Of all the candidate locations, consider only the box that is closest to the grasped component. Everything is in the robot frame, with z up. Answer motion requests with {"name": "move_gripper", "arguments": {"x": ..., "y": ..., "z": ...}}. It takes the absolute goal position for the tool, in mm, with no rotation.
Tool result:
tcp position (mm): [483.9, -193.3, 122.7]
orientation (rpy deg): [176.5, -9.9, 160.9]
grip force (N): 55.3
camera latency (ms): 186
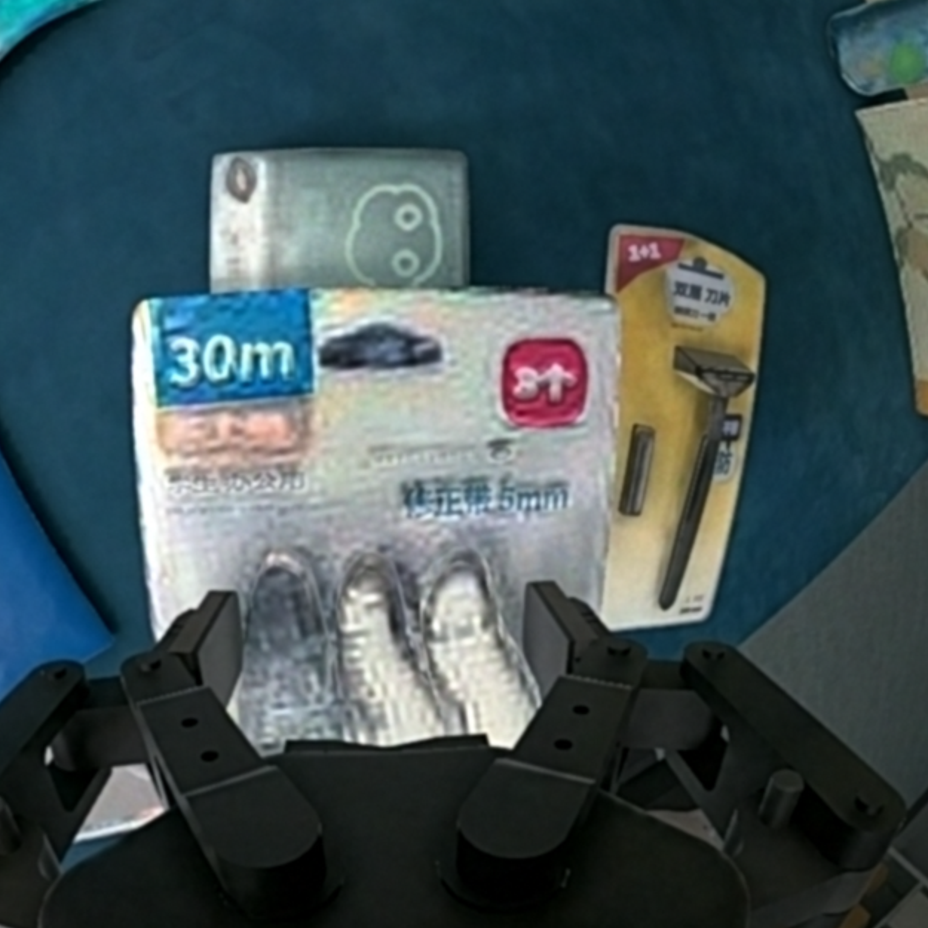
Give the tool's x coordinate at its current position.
483.9 mm
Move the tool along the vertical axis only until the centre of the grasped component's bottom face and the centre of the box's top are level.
{"name": "move_gripper", "arguments": {"x": 483.9, "y": -193.3, "z": 94.4}}
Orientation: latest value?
[176.5, -9.9, 160.9]
